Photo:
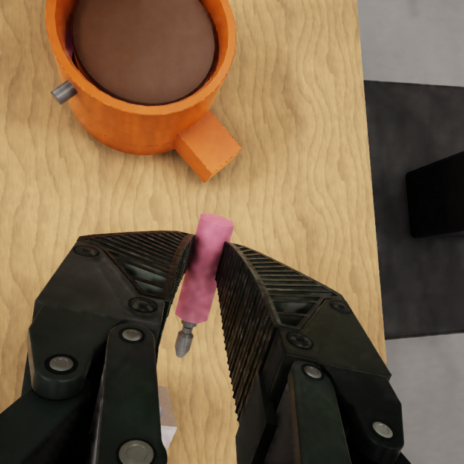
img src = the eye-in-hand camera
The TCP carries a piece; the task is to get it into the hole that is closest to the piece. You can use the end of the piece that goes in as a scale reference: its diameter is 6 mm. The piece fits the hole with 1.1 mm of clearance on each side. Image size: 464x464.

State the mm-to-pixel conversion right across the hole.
2.5

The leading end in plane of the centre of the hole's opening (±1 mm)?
No

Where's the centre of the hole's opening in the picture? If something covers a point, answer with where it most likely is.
(154, 410)

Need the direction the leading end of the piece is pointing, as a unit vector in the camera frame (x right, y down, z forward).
[-0.26, 0.93, 0.27]

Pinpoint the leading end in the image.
(179, 355)

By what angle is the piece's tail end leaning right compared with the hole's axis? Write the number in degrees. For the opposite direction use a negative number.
-7.2

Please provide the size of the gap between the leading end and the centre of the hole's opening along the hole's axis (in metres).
0.0285 m

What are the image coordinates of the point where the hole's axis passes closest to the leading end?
(179, 352)

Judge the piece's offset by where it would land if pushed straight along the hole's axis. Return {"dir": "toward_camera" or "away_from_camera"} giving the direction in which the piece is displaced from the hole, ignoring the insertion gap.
{"dir": "toward_camera"}

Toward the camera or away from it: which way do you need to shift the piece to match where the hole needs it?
Away

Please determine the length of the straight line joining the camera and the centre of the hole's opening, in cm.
19.3 cm

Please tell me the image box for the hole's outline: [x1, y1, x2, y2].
[144, 403, 164, 418]

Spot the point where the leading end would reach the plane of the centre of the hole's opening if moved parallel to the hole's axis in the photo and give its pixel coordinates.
(154, 415)

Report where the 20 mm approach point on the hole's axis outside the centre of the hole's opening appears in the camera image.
(171, 370)

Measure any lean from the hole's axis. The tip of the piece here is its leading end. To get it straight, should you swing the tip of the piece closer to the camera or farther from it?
closer

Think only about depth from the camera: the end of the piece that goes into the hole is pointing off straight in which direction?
Away from the camera

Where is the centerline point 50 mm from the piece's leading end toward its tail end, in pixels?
(212, 235)

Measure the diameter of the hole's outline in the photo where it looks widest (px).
20 px

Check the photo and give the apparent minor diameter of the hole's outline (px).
13 px

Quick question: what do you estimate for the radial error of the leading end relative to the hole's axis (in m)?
0.0024 m
